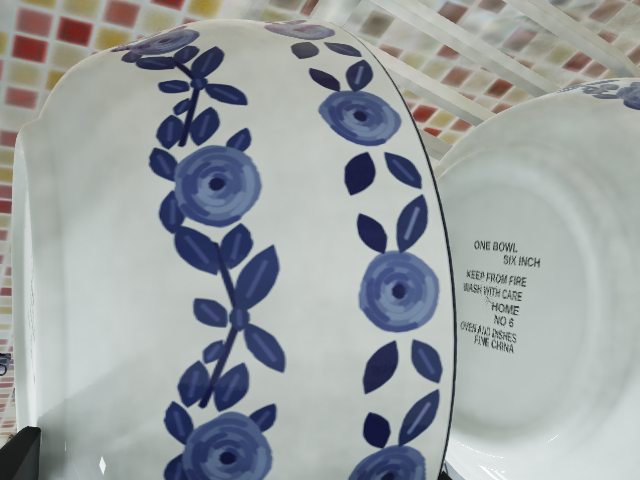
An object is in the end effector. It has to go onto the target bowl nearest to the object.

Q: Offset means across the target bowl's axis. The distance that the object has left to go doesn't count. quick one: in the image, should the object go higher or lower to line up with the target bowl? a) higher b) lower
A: a
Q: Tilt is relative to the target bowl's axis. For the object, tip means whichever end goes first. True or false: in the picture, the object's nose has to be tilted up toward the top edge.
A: False
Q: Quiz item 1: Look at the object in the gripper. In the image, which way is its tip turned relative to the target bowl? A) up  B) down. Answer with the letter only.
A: A
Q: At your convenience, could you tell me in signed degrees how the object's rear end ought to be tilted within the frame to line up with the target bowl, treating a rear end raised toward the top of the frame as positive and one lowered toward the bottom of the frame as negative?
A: +6°
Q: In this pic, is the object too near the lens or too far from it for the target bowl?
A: Too far
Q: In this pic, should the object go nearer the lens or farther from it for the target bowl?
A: Nearer
